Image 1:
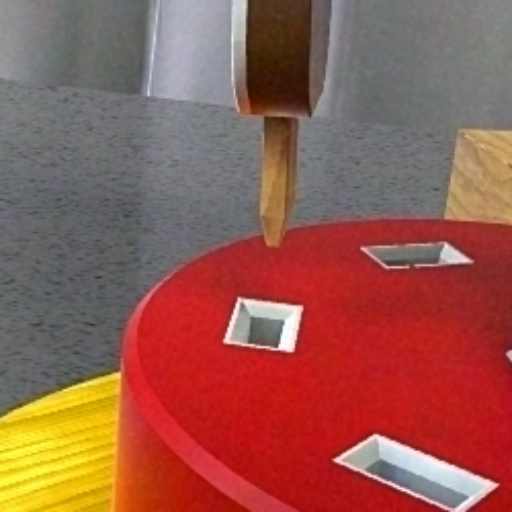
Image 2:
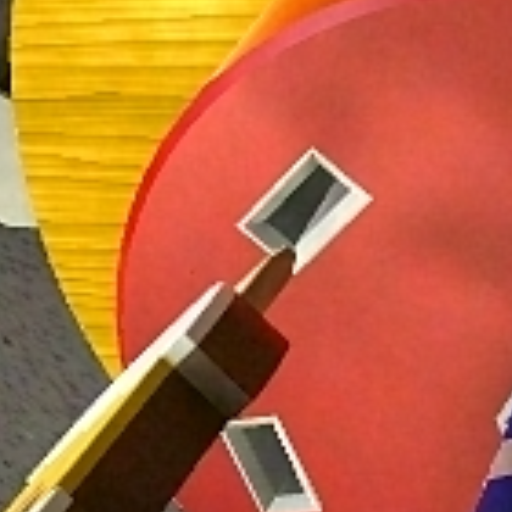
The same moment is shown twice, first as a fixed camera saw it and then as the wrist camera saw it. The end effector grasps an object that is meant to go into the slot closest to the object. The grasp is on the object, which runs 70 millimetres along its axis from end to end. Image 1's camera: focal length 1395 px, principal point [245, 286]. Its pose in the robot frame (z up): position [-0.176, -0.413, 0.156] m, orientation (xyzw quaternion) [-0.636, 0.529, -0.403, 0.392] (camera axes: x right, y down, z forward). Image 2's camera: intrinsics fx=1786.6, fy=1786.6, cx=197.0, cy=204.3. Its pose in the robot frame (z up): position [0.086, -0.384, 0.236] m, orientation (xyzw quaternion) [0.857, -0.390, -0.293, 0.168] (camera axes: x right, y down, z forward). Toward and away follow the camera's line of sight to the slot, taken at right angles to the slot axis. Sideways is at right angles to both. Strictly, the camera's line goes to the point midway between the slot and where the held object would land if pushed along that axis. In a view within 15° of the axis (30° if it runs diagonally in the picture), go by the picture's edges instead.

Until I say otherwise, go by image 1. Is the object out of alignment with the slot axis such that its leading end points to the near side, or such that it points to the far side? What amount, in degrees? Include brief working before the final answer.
Leading end at [276, 238]
20 mm back along its center line: [283, 66]
If it were straight, that would be at [296, 68]
The difference has a component of 0.9 px to the far side
At about 2.0 px/mm, that's 0.9 / 2.0 = 0.4 mm
Its back end leans asin(0.4 / 20) = 1° that way, so its leading end points to the near side
Final answer: Near side, 1°
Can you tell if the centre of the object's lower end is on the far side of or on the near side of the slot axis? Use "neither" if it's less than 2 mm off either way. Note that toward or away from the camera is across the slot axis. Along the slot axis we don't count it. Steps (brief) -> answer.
Image 1: leading end at [276, 238], slot at [264, 323]
Image 2: leading end at [270, 270], slot at [303, 212]
Let g be the gap along the axis, d the offset away from image 1's camera, and s the offset to the right in image 1
s ≈ 0.3 mm
In image 1 it looks 10.0 mm out along the axis: 0.92 g + 0.39 d = 10.0
In image 2 it looks 6.4 mm out along the axis: 0.61 g - 0.78 d + 0.09 s = 6.4
Solving: g = 10.8 mm, d = 0.2 mm
Final answer: neither
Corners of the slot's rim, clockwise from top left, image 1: [246, 302], [293, 308], [284, 347], [233, 340]
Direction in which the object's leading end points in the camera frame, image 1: [-0.03, 0.94, 0.35]
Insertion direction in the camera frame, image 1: [-0.10, 0.92, 0.37]
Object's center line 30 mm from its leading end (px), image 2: [134, 442]
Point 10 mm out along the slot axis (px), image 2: [269, 265]
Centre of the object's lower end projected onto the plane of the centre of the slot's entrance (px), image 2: [306, 212]
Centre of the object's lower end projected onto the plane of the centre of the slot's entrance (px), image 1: [267, 323]
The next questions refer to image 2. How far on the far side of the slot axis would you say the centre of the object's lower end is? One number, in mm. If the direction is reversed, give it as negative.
-0.2
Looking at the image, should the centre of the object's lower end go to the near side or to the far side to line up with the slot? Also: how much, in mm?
Far side, 0.2 mm
